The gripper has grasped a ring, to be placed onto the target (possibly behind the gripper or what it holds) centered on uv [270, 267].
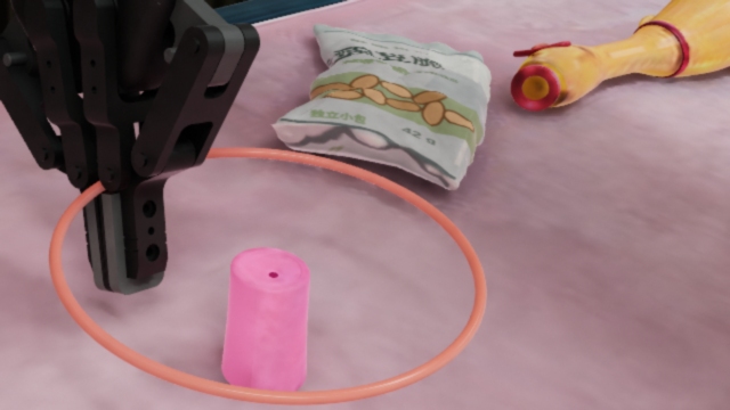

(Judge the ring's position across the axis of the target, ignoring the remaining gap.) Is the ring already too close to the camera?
Yes
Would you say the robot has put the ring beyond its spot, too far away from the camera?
No
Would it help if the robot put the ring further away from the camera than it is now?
Yes
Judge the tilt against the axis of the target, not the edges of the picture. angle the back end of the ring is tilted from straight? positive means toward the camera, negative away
+3°
